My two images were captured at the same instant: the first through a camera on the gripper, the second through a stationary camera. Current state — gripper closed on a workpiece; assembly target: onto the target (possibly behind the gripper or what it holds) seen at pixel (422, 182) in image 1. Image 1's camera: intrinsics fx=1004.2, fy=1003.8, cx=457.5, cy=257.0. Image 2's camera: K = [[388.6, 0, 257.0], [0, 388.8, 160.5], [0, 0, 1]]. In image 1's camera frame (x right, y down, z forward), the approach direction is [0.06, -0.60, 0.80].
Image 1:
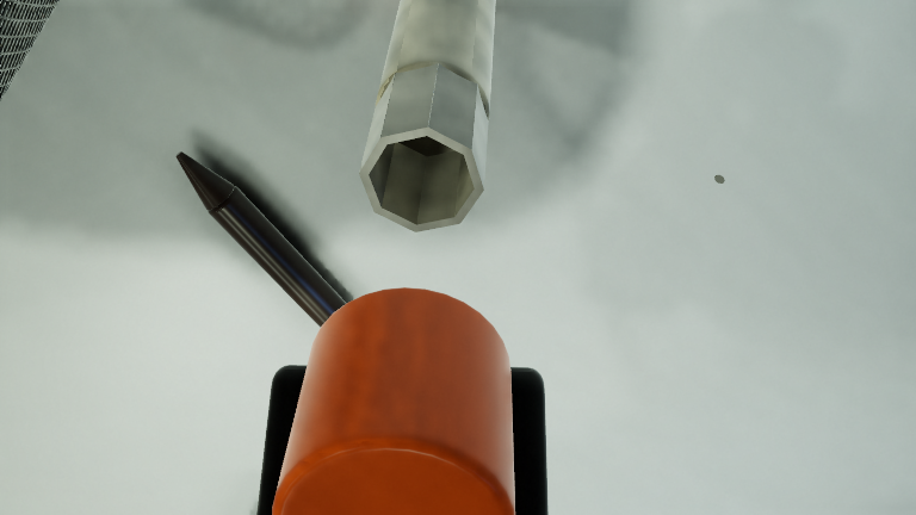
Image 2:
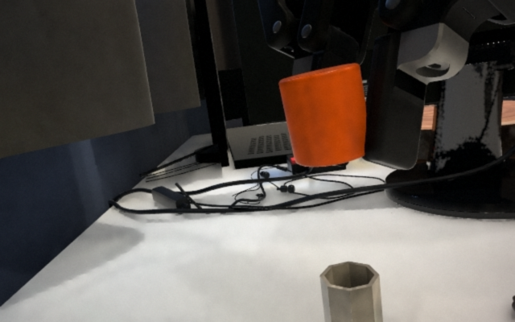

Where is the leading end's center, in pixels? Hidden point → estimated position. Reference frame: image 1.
(410, 366)
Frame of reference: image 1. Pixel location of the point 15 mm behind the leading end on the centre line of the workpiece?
(401, 452)
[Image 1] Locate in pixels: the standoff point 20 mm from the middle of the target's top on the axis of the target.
(409, 260)
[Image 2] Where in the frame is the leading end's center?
(333, 155)
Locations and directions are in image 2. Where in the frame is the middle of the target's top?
(348, 274)
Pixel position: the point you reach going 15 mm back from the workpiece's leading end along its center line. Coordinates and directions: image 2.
(324, 108)
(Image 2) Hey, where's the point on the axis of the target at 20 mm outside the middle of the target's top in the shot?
(343, 218)
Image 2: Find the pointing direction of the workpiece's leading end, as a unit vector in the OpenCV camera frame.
[0.22, 0.95, 0.23]
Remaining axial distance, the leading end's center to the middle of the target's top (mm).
41 mm
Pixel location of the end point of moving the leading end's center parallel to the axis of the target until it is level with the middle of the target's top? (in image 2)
(344, 272)
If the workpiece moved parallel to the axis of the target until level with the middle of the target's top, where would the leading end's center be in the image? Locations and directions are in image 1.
(436, 185)
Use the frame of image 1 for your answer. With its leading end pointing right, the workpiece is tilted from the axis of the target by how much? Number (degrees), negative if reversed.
-1.3
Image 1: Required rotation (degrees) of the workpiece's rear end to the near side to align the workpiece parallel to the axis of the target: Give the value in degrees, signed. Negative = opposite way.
-5.0
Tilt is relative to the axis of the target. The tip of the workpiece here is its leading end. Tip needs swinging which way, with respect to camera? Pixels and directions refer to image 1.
Toward the camera.
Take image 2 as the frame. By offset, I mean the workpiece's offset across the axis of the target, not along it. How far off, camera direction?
2 mm too far from the camera.
